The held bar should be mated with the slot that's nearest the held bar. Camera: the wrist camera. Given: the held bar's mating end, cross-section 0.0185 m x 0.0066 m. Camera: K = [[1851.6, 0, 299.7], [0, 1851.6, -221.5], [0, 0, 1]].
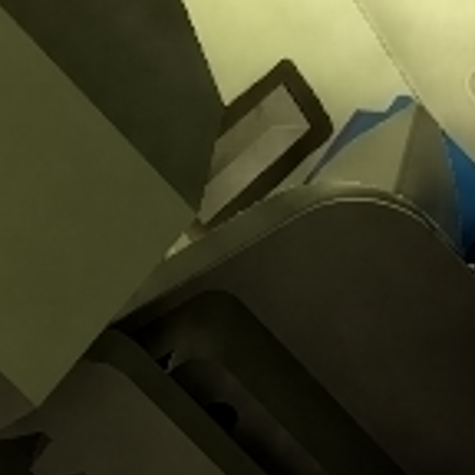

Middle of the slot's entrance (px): x=245, y=152
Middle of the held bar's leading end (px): x=330, y=187
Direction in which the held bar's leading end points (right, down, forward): [-0.50, 0.12, 0.86]
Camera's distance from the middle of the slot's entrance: 23.4 cm
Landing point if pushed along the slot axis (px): x=277, y=180
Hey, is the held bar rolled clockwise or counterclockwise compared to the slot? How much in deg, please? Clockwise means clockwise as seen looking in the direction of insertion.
Counterclockwise, 12 degrees
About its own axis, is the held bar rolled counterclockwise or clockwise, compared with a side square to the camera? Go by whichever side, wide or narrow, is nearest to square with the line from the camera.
Clockwise
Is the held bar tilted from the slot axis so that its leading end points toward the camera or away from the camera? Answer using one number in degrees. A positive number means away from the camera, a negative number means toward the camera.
0
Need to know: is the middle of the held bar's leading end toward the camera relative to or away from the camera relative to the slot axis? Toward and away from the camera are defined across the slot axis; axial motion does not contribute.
Away
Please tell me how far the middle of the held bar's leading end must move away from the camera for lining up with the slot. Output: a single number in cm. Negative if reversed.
-0.50
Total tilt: 0 degrees
